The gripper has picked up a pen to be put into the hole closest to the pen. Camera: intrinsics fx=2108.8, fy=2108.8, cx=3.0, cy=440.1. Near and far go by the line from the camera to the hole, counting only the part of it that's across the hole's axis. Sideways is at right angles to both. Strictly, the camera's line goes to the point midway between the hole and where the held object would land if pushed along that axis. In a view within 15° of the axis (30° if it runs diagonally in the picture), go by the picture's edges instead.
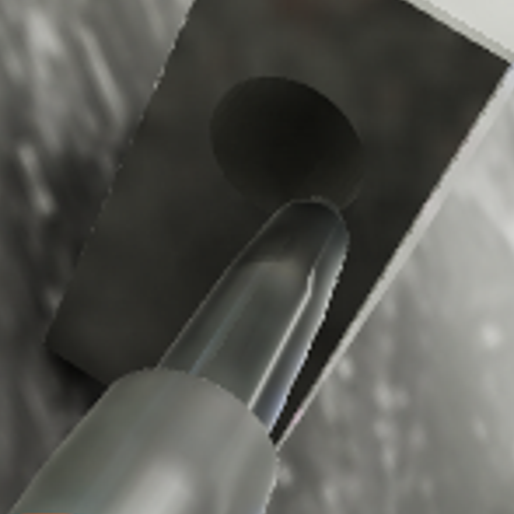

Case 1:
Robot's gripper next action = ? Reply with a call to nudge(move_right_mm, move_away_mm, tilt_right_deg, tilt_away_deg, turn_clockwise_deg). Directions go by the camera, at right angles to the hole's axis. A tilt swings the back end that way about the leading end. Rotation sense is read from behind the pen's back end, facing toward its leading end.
nudge(-4.3, -2.0, -4, -1, 0)

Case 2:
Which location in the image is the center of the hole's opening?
(286, 150)

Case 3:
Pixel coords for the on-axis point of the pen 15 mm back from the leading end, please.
(239, 354)

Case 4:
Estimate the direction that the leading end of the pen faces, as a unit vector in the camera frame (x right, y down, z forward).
[0.44, -0.66, 0.61]

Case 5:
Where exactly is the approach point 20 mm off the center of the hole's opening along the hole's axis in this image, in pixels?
(147, 327)

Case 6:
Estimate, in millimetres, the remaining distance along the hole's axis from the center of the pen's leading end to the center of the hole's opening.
0 mm

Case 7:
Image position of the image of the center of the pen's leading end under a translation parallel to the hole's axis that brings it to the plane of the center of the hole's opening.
(324, 209)
